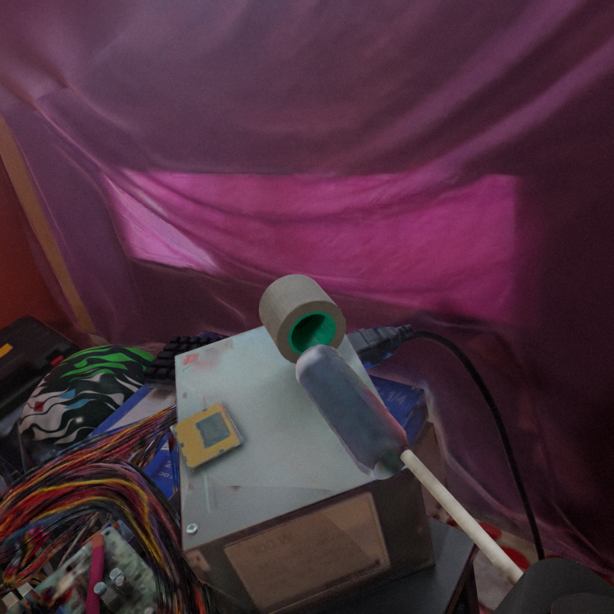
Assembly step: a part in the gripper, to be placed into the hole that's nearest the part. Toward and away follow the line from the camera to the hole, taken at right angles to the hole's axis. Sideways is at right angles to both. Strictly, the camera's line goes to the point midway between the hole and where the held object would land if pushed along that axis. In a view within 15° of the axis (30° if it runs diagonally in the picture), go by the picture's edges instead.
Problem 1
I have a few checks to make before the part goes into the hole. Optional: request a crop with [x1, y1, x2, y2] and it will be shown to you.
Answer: [150, 230, 410, 490]
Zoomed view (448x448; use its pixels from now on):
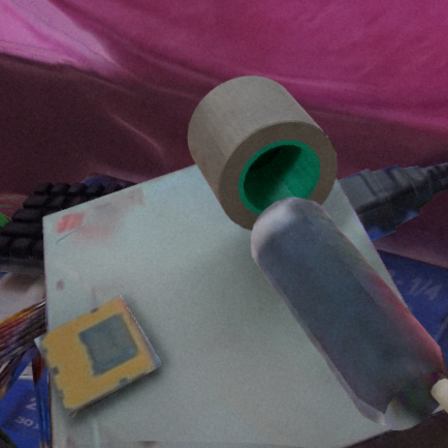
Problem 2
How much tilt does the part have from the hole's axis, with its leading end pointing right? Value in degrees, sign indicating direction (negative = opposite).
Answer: -4
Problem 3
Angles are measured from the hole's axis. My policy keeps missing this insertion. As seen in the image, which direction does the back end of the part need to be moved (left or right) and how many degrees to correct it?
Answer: Left, 4 degrees
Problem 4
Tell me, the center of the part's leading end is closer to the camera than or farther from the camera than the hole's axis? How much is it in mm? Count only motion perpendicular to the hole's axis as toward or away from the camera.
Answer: 13.5 mm closer
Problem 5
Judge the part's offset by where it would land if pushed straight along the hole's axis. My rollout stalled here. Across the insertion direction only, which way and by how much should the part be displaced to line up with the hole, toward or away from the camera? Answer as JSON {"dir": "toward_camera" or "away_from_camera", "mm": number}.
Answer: {"dir": "away_from_camera", "mm": 13.5}
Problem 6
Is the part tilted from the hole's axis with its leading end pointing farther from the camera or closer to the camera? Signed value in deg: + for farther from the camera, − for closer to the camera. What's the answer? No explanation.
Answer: -8
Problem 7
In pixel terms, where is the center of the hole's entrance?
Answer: [279, 178]
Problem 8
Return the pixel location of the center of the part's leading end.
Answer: [280, 223]
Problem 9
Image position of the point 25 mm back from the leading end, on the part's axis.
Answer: [329, 283]
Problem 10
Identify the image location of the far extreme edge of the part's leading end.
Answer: [294, 243]
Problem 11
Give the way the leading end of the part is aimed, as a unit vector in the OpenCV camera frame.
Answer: [-0.46, -0.50, 0.74]
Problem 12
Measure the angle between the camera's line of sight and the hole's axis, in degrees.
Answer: 37
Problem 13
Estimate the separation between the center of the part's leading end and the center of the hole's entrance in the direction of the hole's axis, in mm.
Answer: 34.0
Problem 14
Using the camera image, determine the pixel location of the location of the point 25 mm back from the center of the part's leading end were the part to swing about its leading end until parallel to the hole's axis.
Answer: [318, 279]
